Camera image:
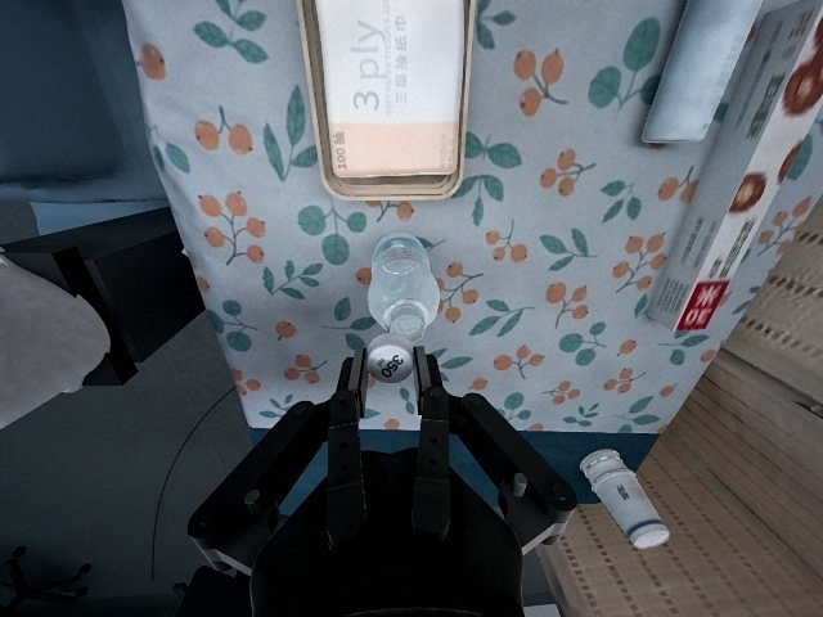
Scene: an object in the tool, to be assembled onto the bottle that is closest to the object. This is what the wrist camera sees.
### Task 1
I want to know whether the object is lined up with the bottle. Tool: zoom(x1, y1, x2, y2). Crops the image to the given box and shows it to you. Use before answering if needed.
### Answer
zoom(330, 250, 460, 380)
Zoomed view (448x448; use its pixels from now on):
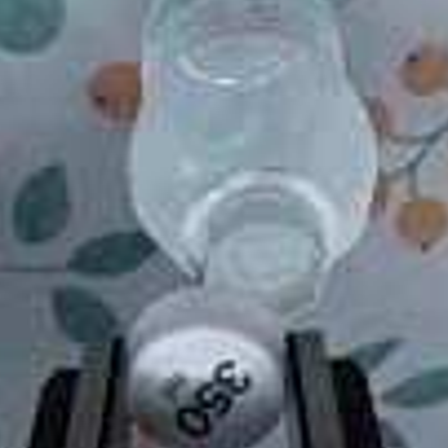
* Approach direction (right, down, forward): [-0.07, -0.46, 0.88]
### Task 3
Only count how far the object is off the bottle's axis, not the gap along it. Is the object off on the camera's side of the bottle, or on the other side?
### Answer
the other side
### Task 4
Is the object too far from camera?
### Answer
Yes
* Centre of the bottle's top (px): (266, 276)
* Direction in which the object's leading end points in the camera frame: [-0.01, -0.46, 0.89]
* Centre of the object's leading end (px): (208, 350)
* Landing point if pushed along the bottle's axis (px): (208, 327)
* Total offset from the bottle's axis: 16.2 mm
